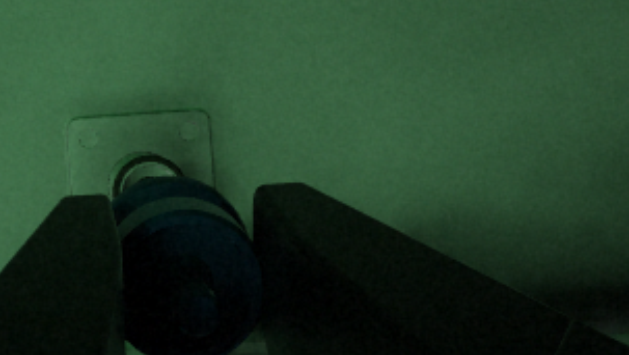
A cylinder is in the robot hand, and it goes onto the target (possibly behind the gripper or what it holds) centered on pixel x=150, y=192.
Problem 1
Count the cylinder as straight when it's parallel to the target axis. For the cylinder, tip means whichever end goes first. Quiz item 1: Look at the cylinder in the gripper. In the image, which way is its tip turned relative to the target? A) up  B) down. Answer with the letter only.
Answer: A
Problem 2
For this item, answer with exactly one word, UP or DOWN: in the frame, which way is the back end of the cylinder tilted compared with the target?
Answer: DOWN
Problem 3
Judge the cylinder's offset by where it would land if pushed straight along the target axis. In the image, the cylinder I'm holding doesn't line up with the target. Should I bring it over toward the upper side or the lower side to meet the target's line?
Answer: upper
